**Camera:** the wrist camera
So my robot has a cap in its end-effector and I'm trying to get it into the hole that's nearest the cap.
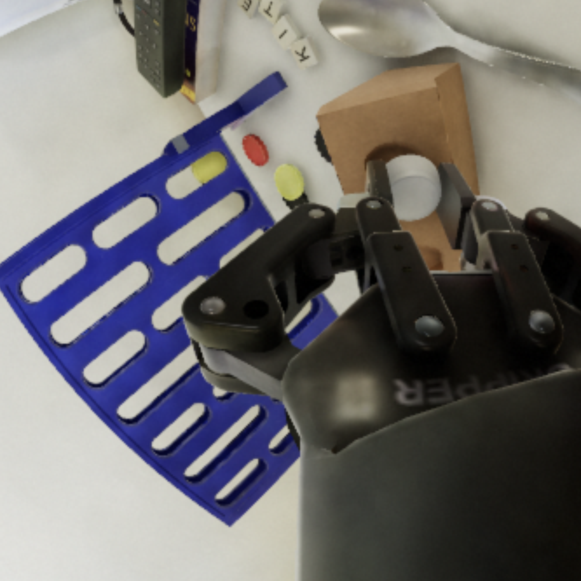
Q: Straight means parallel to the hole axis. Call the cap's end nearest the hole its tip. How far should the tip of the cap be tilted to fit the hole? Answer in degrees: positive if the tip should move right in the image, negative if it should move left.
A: +6.4°

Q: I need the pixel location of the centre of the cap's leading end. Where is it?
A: (408, 181)

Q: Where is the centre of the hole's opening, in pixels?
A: (394, 170)

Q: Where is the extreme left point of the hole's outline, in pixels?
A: (362, 171)

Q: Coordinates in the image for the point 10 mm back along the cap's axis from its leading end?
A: (411, 194)

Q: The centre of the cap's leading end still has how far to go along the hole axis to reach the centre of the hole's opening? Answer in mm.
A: 11.6 mm

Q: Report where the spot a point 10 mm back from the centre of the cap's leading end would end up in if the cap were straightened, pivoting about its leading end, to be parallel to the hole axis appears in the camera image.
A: (408, 192)

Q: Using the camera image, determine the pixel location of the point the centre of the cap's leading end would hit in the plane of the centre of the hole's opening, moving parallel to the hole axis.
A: (407, 169)

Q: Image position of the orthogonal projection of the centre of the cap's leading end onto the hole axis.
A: (394, 183)
